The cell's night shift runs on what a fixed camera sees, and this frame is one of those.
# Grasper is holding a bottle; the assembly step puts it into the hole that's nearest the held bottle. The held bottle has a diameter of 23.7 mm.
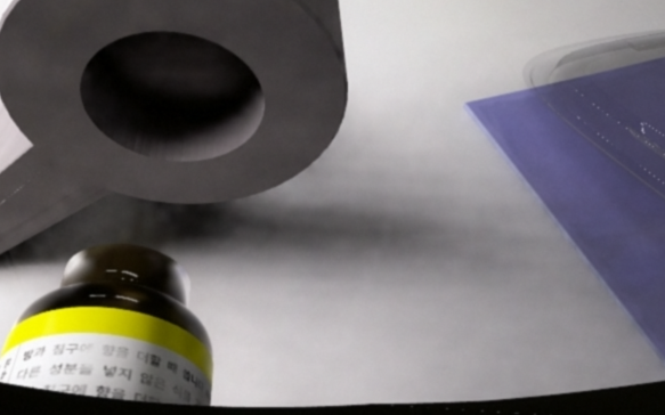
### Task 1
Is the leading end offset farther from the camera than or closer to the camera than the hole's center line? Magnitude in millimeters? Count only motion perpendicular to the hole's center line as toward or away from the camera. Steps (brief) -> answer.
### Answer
Leading end at (128, 281), hole at (173, 103)
Gap along the axis ≈ 25.0 mm
Pushed straight in, it lands at (154, 137)
Its miss has a component of 36.5 px farther from the camera
Scale that way ≈ 4.44 px/mm
Offset = 36.5 / 4.44 = 8.2 mm
So: 8.2 mm farther
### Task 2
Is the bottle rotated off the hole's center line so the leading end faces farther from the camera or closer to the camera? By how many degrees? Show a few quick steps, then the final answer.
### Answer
If it were straight, the bottle would be seen about 62° from end-on
It's seen about 57° from end-on
Its tail end leans 62 - 57 = 5° closer to the camera, so its leading end points farther from the camera
So: 5° farther
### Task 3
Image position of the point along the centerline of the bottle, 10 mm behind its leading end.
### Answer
(112, 354)
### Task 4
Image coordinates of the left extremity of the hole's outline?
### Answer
(79, 87)
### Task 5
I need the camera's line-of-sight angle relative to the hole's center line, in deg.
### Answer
46
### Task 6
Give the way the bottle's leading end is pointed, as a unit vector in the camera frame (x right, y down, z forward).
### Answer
[0.01, -0.67, 0.74]
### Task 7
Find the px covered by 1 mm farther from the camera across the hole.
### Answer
4.7
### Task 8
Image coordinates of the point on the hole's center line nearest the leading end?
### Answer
(149, 250)
